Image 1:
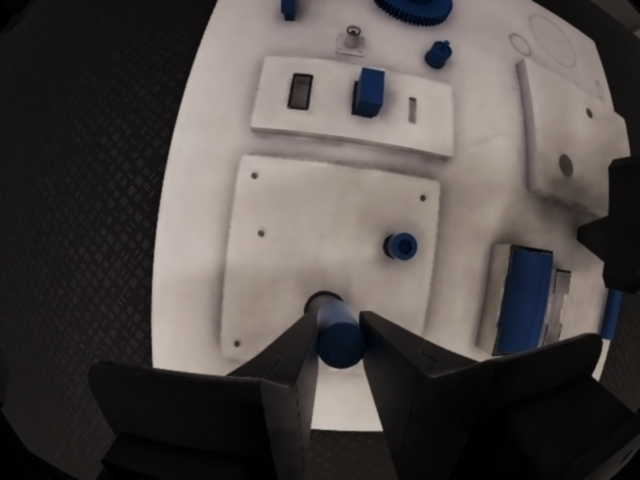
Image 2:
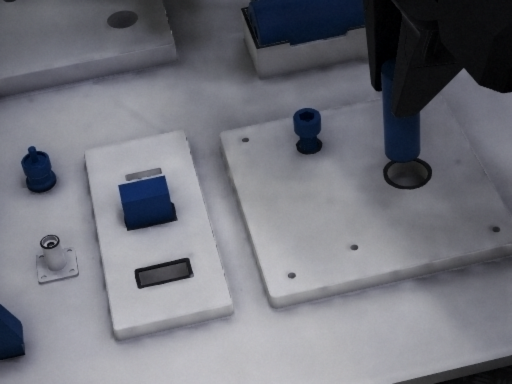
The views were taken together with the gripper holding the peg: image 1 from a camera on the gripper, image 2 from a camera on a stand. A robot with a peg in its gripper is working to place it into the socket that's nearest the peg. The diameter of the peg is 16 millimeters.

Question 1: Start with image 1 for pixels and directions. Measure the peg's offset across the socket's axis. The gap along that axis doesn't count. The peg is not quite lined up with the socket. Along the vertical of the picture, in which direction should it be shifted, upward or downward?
Downward
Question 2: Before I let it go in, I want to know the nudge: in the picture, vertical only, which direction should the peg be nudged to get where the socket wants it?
Down
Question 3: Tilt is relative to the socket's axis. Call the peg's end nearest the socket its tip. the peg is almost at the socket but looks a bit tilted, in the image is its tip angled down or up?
its tip is angled down.
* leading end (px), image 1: x=334, y=315
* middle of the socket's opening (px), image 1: x=325, y=312
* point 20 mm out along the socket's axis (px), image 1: x=327, y=322
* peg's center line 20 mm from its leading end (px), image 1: x=336, y=325
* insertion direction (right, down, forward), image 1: [-0.03, 0.00, 1.00]
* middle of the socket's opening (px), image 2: x=407, y=172
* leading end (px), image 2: x=402, y=151
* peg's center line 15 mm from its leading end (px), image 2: x=401, y=126
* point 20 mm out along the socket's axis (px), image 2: x=408, y=139
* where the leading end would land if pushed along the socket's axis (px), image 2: x=402, y=167
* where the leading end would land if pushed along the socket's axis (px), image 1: x=332, y=310
